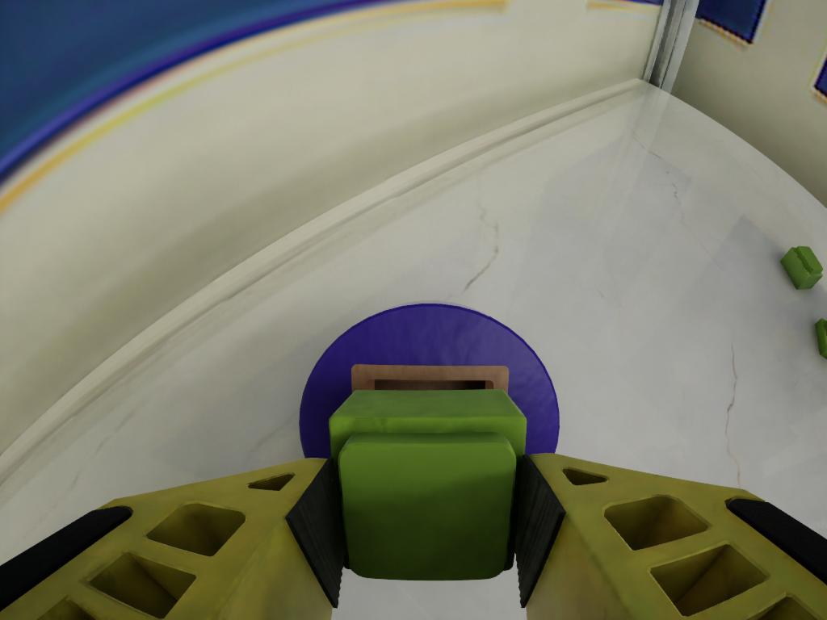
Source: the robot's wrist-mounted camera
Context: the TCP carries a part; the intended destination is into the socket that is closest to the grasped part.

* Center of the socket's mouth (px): (429, 439)
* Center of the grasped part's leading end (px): (429, 460)
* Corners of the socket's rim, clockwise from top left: (366, 378), (494, 380), (486, 490), (369, 489)
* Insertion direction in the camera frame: [0.05, -0.07, 1.00]
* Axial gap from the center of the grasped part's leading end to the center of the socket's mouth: 21 mm
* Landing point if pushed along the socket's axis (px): (429, 425)
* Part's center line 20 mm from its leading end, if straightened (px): (428, 513)

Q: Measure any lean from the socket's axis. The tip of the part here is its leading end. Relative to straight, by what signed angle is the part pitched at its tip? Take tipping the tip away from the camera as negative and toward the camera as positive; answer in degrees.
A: -3°

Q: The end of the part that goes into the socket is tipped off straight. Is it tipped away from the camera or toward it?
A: away

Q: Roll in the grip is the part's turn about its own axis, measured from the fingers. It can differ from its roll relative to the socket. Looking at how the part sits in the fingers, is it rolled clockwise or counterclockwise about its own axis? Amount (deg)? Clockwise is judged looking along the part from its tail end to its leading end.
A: Clockwise, 1 deg

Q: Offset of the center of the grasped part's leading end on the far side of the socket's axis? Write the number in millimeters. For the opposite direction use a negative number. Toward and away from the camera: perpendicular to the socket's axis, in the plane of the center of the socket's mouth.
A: -4

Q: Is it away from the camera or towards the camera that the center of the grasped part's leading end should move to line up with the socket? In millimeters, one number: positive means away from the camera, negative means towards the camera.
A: 4

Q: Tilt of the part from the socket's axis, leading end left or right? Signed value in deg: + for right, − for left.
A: 1
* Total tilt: 3 deg
